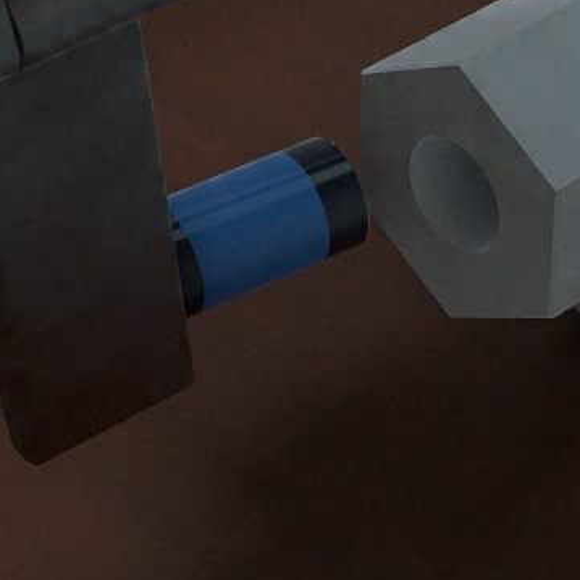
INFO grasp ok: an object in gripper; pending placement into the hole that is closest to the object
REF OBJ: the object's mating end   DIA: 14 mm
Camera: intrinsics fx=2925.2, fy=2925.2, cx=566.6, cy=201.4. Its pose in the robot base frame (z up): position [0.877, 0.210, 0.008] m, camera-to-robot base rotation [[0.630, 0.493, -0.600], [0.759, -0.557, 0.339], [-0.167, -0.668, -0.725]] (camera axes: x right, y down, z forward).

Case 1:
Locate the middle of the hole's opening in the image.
[453, 195]
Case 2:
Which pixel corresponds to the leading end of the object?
[349, 186]
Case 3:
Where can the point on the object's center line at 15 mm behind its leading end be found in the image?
[242, 230]
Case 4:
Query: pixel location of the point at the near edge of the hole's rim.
[487, 177]
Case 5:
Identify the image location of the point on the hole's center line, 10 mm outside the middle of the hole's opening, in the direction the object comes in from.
[393, 229]
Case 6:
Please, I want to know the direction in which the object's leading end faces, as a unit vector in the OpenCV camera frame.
[0.80, -0.35, 0.48]
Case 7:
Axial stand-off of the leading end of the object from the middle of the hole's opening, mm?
8 mm
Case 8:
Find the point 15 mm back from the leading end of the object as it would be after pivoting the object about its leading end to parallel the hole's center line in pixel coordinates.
[255, 237]
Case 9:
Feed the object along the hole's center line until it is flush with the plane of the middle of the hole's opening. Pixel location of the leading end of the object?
[397, 159]
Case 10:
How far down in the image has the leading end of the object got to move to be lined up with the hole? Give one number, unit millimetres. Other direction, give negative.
7
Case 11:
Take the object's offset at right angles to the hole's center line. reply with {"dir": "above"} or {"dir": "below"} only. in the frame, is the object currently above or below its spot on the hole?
{"dir": "above"}
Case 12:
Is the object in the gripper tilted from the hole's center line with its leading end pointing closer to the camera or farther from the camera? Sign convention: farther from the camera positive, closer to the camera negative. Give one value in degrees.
-8
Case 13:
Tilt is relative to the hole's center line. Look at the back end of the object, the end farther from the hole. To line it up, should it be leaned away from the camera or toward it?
Toward it
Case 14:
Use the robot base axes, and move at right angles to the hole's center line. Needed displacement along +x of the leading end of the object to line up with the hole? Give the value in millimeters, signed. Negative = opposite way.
10
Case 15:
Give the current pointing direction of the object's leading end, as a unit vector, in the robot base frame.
[0.04, 0.97, -0.25]
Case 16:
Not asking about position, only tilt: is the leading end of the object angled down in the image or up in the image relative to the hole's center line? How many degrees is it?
6 degrees down
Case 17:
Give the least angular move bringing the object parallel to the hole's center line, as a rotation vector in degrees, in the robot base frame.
[-2, 3, 10]
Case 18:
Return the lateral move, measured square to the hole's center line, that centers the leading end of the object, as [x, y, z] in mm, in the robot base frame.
[9.6, 1.2, -0.3]
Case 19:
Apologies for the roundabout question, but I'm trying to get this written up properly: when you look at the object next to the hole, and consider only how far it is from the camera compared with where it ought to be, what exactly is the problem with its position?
It's too far from the camera
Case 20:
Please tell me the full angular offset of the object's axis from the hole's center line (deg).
10
